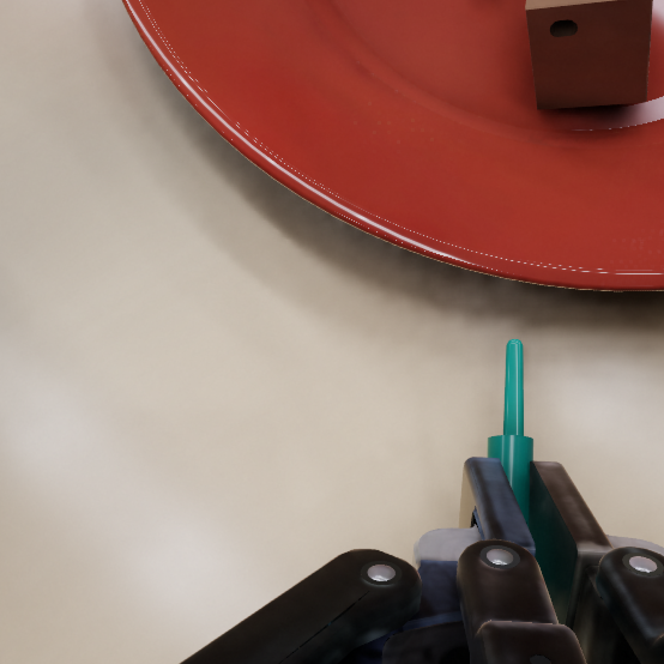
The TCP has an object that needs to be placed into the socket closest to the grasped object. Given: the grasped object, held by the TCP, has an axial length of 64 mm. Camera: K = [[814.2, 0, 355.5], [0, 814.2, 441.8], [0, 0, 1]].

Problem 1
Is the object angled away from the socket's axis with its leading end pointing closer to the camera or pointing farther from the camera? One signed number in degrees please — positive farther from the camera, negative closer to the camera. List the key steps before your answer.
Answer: If it were straight, the object would be seen about 65° from end-on
It's seen about 72° from end-on
Its tail end leans 72 - 65 = 7° farther from the camera, so its leading end points closer to the camera
So: -7
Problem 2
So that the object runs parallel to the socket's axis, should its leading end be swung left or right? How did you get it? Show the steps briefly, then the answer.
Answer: Leading end at (514, 339)
30 mm back along its center line: (512, 477)
If it were straight, that would be at (500, 472)
The difference has a component of 12.7 px right
At about 4.9 px/mm, that's 12.7 / 4.9 = 2.6 mm
Its tail end leans asin(2.6 / 30) = 5° that way, so its leading end points left
So: Right
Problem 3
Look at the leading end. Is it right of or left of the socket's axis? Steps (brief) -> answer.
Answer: Leading end at (514, 339), socket at (563, 28)
Gap along the axis ≈ 83.9 mm
Pushed straight in, it lands at (548, 29)
Its miss has a component of 15.3 px left
Scale that way ≈ 4.17 px/mm
Offset = 15.3 / 4.17 = 3.7 mm
So: Left
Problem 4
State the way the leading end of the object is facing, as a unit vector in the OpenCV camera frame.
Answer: [0.05, -0.98, 0.18]
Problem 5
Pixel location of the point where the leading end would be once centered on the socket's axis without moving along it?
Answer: (532, 340)
